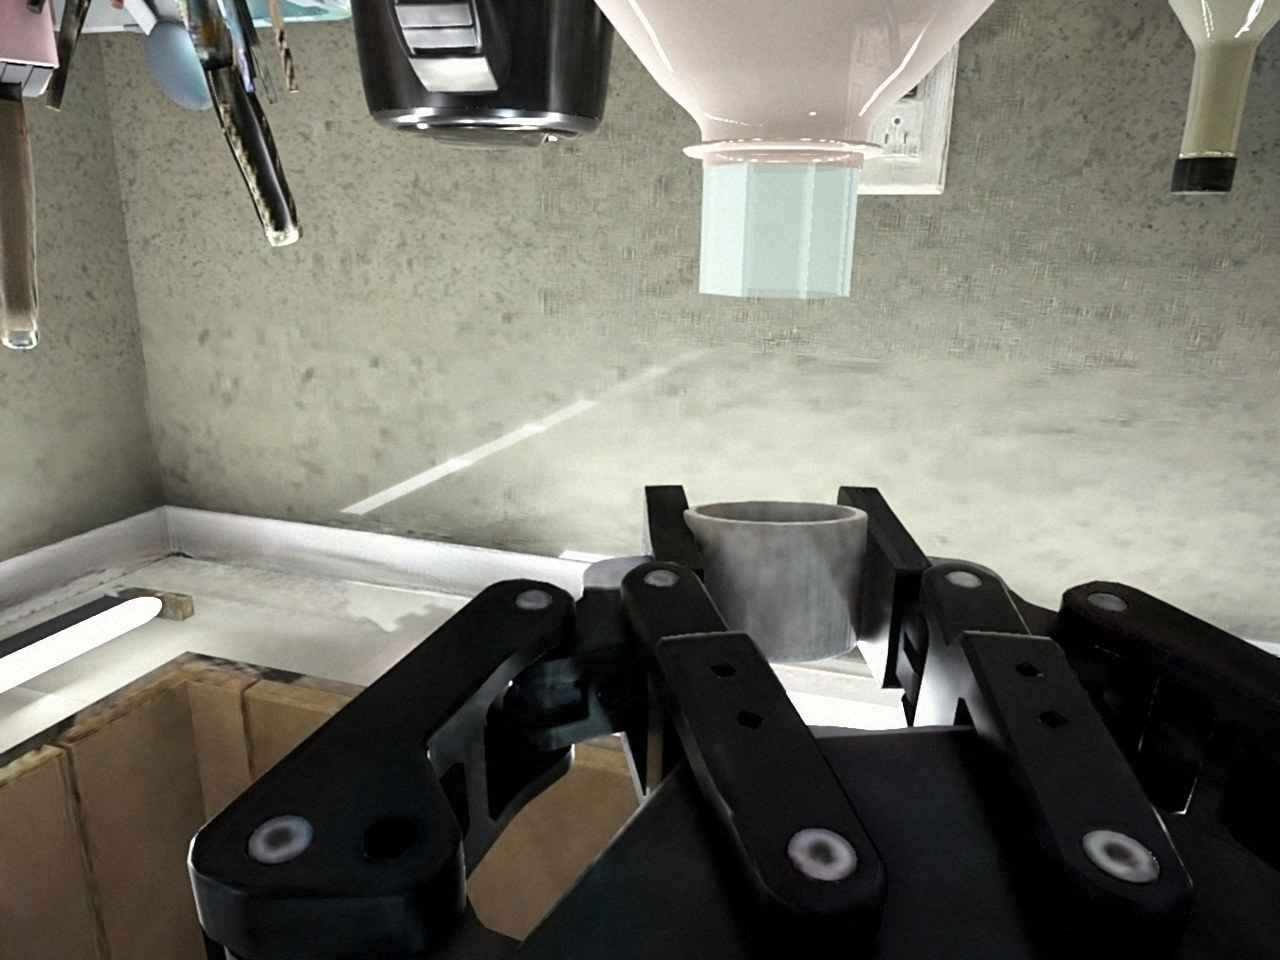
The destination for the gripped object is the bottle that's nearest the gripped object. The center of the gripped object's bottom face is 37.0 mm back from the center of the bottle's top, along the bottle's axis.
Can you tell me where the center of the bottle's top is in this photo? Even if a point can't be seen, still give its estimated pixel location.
(772, 292)
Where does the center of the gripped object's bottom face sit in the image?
(774, 509)
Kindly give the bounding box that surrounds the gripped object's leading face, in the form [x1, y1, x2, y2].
[683, 498, 867, 523]
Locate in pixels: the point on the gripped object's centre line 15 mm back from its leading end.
(772, 592)
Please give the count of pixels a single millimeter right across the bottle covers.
5.8
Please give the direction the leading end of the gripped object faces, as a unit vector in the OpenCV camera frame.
[0.01, -0.99, -0.11]
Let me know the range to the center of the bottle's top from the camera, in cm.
15.7 cm
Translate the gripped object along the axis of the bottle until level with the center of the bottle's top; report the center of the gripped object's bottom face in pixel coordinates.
(787, 296)
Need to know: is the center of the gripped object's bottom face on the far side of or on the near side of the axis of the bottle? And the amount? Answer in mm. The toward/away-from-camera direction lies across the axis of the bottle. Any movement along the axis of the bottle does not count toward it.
Can't tell exactly from this view: somewhere between 17.0 mm to the near side and 6.0 mm to the near side. I'd look again from closer, or from another side.
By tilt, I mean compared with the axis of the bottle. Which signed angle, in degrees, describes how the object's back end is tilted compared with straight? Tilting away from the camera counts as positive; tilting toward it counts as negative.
-10°
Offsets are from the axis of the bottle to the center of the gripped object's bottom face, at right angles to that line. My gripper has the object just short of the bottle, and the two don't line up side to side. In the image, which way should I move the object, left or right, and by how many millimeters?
Left, 2.5 mm
